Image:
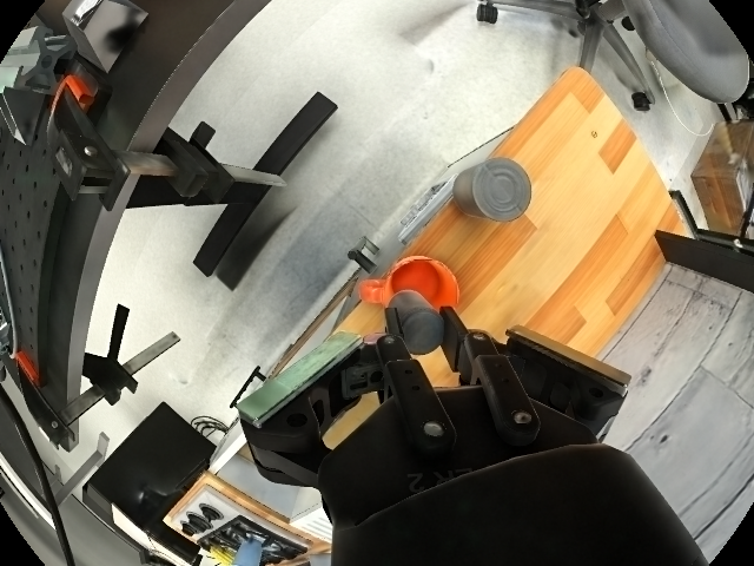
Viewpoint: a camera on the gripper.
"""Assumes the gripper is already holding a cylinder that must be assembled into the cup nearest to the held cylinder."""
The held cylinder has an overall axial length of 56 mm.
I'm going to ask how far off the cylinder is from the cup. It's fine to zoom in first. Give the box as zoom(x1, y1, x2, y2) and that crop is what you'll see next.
zoom(320, 220, 480, 380)
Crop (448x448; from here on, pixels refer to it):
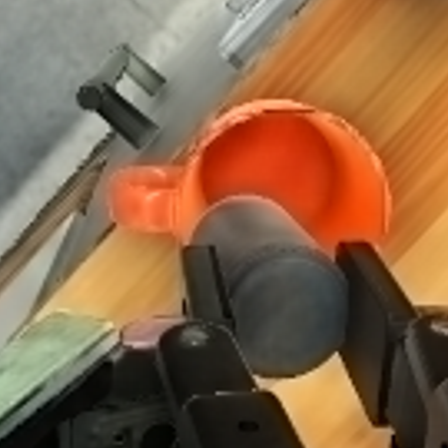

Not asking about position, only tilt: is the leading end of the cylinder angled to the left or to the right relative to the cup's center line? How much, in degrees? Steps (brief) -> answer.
Leading end at (244, 249)
50 mm back along its center line: (282, 311)
If it were straight, that would be at (260, 336)
The difference has a component of 27.3 px to the right
At about 5.13 px/mm, that's 27.3 / 5.13 = 5.3 mm
Its tail end leans asin(5.3 / 50) = 6° that way, so its leading end points to the left
Answer: left, 6 degrees

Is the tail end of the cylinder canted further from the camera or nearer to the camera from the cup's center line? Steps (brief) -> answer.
If it were straight, the cylinder would be seen about 20° from end-on
It's seen about 16° from end-on
Its tail end leans 20 - 16 = 4° nearer to the camera, so its leading end points further from the camera
Answer: nearer

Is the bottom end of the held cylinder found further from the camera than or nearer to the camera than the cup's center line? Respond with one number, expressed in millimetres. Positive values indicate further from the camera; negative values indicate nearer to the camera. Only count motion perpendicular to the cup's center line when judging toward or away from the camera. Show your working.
Leading end at (244, 249), cup at (282, 214)
Gap along the axis ≈ 11.8 mm
Pushed straight in, it lands at (241, 234)
Its miss has a component of 8.0 px further from the camera
Scale that way ≈ 3.59 px/mm
Offset = 8.0 / 3.59 = 2.2 mm
Answer: 2.2
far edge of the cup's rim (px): (307, 305)
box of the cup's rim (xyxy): [180, 113, 382, 308]
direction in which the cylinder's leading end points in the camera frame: [-0.05, -0.16, 0.99]
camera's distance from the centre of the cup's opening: 22.3 cm
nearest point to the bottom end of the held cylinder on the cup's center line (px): (288, 228)
